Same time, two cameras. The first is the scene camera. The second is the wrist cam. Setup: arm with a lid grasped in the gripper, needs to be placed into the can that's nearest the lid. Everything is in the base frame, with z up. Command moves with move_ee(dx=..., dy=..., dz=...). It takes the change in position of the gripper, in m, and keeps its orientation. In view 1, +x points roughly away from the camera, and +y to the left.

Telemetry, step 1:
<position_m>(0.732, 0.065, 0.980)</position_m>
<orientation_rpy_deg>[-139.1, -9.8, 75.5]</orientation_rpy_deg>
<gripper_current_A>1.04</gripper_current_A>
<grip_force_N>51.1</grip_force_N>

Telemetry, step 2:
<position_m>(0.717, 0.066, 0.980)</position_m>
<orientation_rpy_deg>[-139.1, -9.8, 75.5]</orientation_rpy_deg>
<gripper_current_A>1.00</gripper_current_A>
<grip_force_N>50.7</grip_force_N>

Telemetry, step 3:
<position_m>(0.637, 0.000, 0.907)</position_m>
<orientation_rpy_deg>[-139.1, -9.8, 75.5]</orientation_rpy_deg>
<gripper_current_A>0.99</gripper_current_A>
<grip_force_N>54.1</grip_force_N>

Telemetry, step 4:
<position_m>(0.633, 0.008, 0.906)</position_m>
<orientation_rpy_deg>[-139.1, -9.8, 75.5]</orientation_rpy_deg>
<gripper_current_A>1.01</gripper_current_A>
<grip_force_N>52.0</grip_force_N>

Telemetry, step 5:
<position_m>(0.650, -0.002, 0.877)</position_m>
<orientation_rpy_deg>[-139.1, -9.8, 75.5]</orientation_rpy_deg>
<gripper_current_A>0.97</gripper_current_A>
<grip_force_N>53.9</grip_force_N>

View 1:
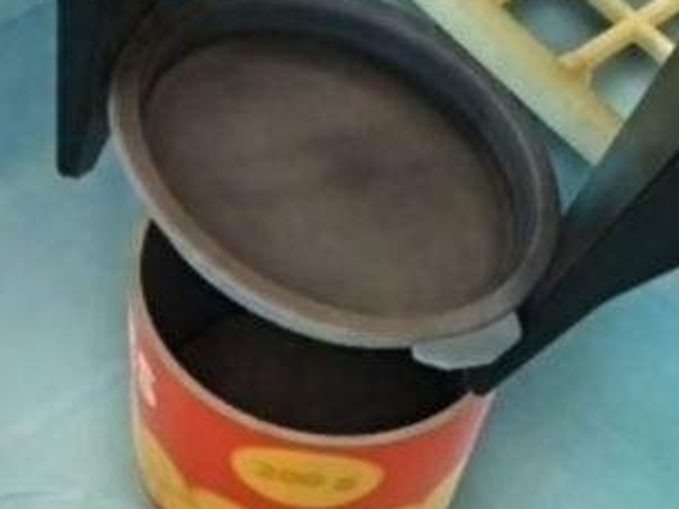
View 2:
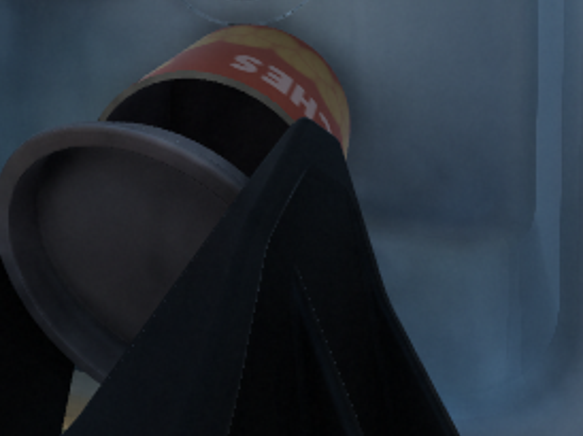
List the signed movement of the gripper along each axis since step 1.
(-0.082, -0.067, -0.103)
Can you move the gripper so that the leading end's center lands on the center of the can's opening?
move_ee(dx=0.002, dy=-0.003, dz=-0.026)
